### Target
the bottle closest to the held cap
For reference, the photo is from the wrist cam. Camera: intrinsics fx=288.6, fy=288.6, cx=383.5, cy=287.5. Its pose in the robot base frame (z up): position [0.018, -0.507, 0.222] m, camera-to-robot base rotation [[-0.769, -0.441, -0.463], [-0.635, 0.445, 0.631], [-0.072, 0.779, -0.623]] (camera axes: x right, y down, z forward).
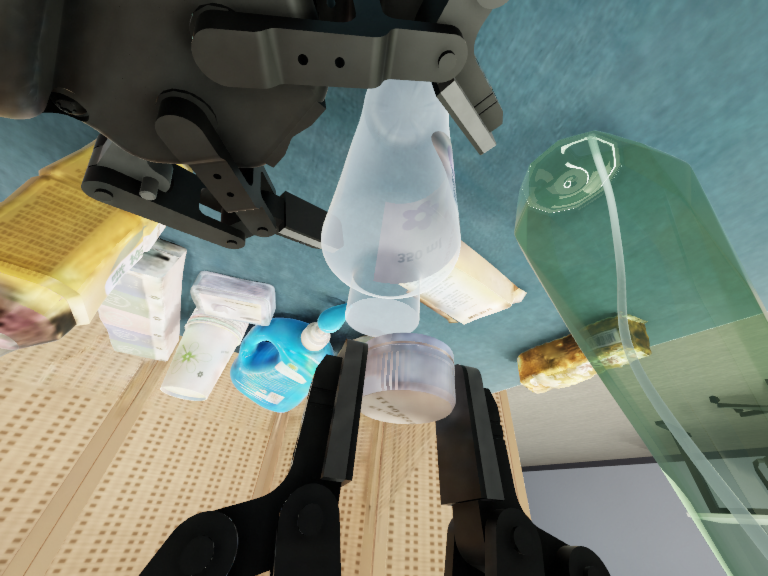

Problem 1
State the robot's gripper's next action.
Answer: Tilt the held cap's tail end 3.0° away from the viewer, pivoting on its leading end. Move the held cap 8.8 mm to the left and 11.4 mm toward the viewer. Then push it straight on.
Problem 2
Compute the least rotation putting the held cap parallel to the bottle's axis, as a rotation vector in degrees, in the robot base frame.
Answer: [-3, -1, 0]
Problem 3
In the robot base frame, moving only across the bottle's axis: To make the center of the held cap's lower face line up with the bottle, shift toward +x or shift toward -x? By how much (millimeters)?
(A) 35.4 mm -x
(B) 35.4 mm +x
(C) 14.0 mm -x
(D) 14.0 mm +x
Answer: D
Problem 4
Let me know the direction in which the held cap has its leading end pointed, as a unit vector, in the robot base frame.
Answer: [-0.02, 0.05, -1.00]
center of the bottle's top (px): [381, 319]
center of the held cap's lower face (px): [405, 358]
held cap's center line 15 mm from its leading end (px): [405, 401]
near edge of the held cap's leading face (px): [408, 332]
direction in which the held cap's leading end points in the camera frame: [0.06, -0.75, 0.66]
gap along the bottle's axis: 8.0 mm
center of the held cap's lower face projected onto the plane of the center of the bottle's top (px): [405, 337]
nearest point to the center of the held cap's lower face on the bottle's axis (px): [379, 340]
